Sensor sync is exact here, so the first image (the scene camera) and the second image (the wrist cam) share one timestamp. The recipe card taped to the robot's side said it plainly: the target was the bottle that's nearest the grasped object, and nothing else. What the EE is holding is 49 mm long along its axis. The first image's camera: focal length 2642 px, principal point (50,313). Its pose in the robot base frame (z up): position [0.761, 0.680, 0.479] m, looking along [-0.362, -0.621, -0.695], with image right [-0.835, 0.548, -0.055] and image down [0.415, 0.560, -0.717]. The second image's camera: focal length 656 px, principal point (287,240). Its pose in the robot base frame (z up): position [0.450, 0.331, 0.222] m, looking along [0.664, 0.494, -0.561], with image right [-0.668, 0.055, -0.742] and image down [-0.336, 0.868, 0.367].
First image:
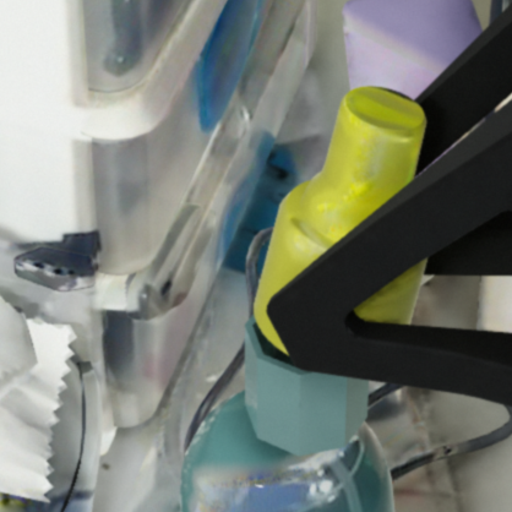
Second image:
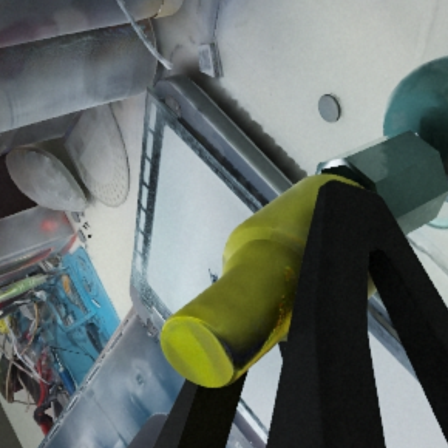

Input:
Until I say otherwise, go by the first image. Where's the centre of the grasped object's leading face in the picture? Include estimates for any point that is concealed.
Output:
(328,326)

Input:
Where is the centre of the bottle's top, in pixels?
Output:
(307,330)

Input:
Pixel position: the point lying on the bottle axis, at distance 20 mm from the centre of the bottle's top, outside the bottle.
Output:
(308,252)

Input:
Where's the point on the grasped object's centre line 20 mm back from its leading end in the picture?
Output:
(351,240)

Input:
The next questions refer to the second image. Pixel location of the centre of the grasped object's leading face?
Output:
(341,232)

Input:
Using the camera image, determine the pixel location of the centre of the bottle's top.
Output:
(346,207)

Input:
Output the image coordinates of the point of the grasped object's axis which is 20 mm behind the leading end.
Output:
(291,274)

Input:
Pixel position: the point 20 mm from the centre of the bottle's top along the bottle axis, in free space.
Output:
(279,240)

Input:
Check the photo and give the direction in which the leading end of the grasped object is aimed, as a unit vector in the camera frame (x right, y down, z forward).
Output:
[0.56, -0.44, 0.70]

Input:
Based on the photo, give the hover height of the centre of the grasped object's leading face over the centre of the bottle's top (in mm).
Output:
3 mm

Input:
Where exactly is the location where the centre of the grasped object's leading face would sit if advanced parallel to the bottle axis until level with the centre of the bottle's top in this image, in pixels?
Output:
(351,226)

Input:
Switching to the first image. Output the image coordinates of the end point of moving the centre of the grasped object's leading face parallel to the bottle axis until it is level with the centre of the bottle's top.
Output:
(328,339)

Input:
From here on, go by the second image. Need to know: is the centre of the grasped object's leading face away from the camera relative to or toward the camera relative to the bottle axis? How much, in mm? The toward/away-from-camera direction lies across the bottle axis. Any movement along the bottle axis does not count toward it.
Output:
away, 1 mm

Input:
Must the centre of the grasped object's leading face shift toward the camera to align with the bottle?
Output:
yes

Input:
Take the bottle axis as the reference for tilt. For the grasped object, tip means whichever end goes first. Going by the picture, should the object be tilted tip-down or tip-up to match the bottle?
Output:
tip-down

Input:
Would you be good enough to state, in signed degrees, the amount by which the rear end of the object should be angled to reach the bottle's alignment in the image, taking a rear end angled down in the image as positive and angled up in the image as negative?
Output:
-8°

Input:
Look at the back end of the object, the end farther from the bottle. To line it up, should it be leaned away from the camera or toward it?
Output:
Away

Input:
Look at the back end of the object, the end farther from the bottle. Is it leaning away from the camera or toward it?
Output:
Toward it

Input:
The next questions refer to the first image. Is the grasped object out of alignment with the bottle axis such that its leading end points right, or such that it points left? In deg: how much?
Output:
left, 11 degrees

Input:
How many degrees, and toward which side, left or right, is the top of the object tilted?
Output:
11 degrees, right
